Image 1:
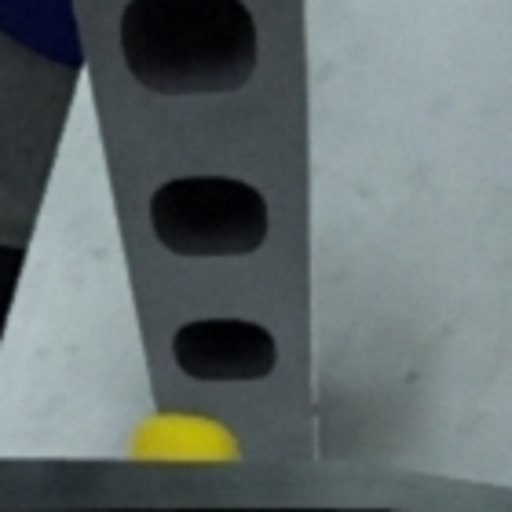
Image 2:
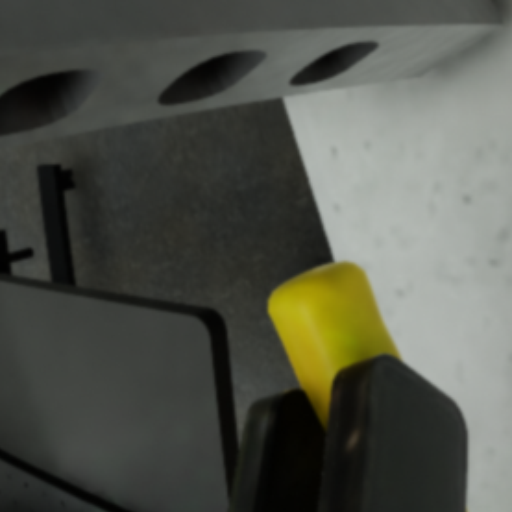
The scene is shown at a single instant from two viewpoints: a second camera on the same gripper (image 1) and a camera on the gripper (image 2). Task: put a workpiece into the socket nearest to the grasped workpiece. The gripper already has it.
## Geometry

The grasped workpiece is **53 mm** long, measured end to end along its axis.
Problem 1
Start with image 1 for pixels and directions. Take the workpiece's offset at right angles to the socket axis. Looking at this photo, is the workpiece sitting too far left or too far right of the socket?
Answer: It's sitting too far left.

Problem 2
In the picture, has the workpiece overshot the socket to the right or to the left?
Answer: It has overshot to the left.

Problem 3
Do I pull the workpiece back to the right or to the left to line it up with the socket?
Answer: right

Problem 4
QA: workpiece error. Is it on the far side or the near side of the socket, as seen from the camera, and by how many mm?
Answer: Far side, 3 mm

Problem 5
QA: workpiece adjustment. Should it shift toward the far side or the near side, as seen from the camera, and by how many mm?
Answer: Near side, 3 mm

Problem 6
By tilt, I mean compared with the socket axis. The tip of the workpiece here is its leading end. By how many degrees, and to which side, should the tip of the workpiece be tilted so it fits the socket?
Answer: 3.2° to the left

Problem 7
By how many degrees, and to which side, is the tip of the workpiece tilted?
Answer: 3.2° to the right

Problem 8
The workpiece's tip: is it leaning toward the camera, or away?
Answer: toward
